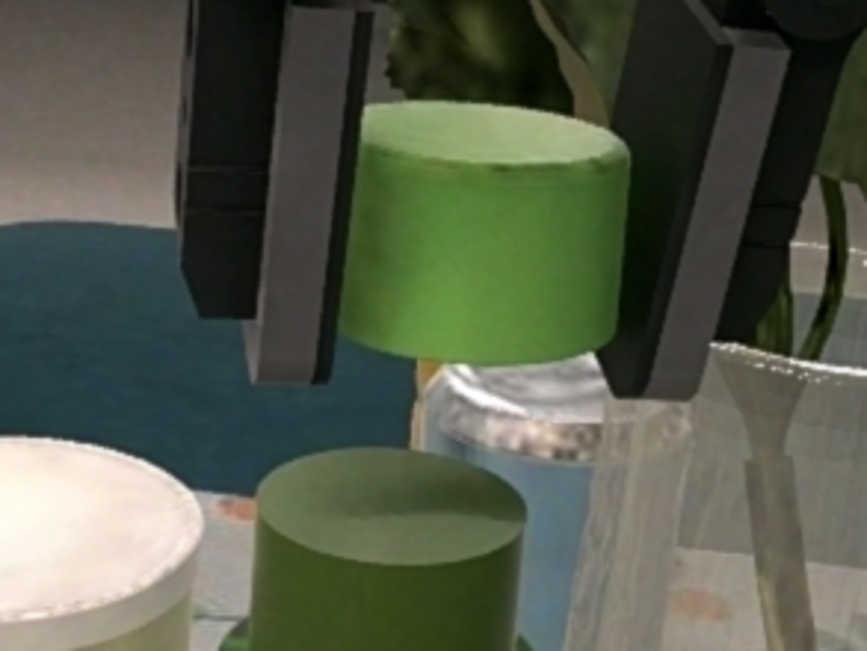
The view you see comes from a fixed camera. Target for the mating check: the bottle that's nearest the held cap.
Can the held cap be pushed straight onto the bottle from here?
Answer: No. Shift the held cap 5.4 mm left and 5.7 mm closer to the camera. Then push it straight on.

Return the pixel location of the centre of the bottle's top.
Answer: (392, 501)

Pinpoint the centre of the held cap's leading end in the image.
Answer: (463, 315)

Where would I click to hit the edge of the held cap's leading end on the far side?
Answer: (464, 272)

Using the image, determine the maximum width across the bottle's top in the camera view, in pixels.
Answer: 274 px

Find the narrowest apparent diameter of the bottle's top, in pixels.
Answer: 116 px

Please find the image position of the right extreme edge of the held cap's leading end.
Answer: (615, 326)

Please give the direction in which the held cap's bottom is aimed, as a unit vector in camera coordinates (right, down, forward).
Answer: [-0.07, 0.95, 0.30]

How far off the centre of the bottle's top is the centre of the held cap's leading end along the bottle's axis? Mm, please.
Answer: 17.4 mm

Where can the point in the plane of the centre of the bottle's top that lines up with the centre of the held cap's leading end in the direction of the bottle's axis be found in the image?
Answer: (449, 481)
